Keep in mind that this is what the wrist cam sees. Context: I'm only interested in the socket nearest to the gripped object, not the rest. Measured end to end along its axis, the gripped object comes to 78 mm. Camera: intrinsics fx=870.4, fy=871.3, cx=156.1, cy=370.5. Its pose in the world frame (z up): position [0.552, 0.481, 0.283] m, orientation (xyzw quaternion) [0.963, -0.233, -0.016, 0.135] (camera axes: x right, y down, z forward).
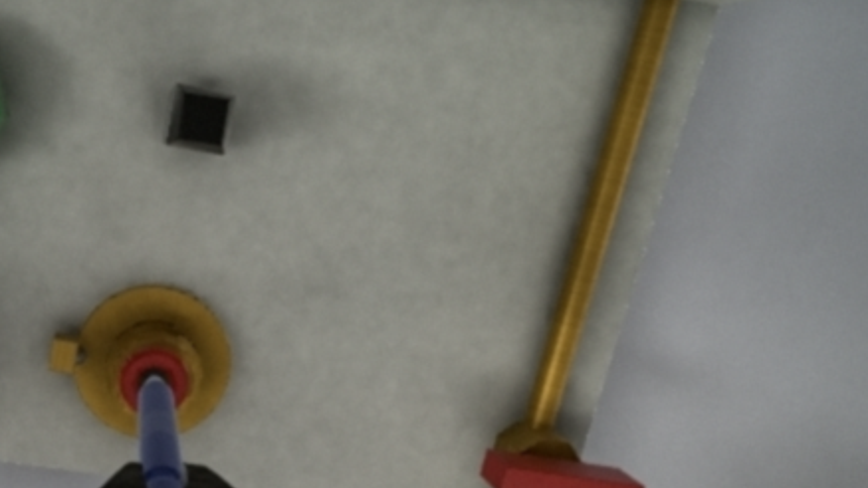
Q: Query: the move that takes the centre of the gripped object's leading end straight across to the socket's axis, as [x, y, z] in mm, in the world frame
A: [-2.7, -6.7, 0.0]
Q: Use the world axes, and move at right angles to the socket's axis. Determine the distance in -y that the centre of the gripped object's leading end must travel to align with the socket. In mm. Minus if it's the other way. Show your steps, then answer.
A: Move right ≈ -0.1 mm, along [0.93, -0.36, 0.00]
Move away from the camera ≈ 7.3 mm, along [-0.36, -0.93, 0.00]
y: -0.1 × -0.36 + 7.3 × -0.93 = -6.8 mm
=> 6.8
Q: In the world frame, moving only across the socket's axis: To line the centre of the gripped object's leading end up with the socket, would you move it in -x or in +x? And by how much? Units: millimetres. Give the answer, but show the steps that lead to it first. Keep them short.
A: Move right ≈ -0.1 mm, along [0.93, -0.36, 0.00]
Move away from the camera ≈ 7.3 mm, along [-0.36, -0.93, 0.00]
x: -0.1 × 0.93 + 7.3 × -0.36 = -2.7 mm
=> 2.7 mm -x
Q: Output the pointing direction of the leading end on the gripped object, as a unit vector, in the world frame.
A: [0.02, 0.02, -1.00]
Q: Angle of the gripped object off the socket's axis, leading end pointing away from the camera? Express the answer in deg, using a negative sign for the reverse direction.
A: -1
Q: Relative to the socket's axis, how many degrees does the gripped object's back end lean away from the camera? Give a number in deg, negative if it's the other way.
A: 1
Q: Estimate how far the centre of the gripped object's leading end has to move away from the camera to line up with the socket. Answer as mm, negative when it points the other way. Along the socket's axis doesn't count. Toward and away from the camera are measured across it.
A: 7.3
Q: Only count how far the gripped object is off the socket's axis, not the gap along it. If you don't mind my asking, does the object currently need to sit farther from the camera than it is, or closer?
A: farther
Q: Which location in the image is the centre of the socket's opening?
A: [154, 384]
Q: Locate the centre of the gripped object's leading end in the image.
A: [154, 382]
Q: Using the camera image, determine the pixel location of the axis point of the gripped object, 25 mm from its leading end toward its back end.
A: [157, 419]
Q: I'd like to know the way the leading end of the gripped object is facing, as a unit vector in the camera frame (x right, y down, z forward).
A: [-0.02, -0.29, 0.96]
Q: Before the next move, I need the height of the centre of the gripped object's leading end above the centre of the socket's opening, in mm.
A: 22.8
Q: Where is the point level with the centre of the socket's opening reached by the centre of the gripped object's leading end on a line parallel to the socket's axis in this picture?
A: [152, 357]
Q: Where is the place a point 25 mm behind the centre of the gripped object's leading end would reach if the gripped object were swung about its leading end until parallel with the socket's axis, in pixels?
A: [158, 417]
